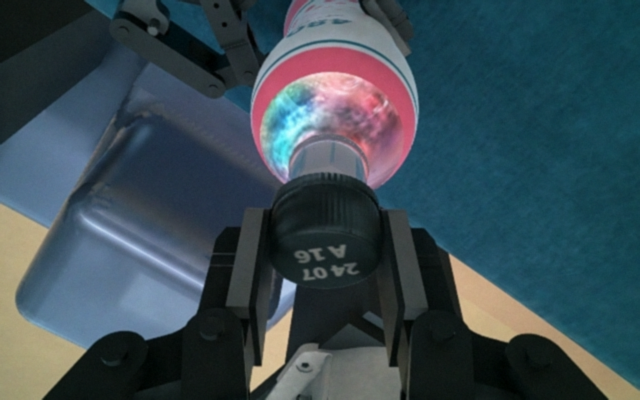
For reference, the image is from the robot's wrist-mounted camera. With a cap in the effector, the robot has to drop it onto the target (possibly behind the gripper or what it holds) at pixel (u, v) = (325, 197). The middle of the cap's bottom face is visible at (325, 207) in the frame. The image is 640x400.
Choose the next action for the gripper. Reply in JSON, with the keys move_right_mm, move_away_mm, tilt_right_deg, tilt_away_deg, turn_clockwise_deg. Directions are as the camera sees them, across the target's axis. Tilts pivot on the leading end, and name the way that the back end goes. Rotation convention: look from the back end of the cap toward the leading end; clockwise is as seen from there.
{"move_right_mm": -0.1, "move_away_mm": 3.4, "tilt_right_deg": -5, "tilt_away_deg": -17, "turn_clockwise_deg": 0}
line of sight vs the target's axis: 34°
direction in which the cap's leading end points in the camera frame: [0.00, -0.78, 0.63]
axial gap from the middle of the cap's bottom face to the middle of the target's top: 10.5 mm
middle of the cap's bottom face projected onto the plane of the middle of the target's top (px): (327, 188)
